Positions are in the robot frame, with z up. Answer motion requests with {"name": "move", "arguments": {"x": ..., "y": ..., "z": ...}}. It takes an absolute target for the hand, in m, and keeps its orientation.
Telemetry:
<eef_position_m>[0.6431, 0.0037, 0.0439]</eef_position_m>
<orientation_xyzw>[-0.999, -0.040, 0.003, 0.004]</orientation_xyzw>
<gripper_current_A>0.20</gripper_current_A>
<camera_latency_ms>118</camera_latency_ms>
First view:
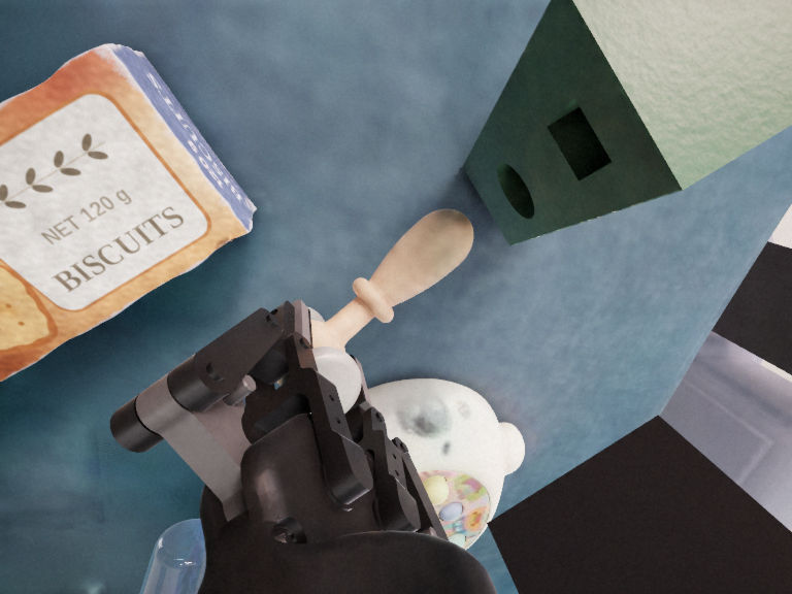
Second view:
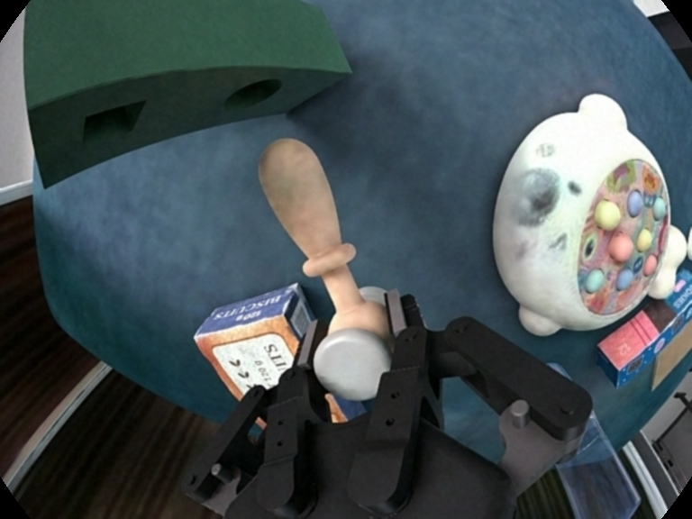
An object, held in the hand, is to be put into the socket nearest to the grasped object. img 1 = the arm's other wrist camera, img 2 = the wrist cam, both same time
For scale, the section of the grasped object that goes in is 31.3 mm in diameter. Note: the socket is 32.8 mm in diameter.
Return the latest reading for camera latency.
118 ms

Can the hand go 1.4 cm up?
{"name": "move", "arguments": {"x": 0.6431, "y": 0.0037, "z": 0.0579}}
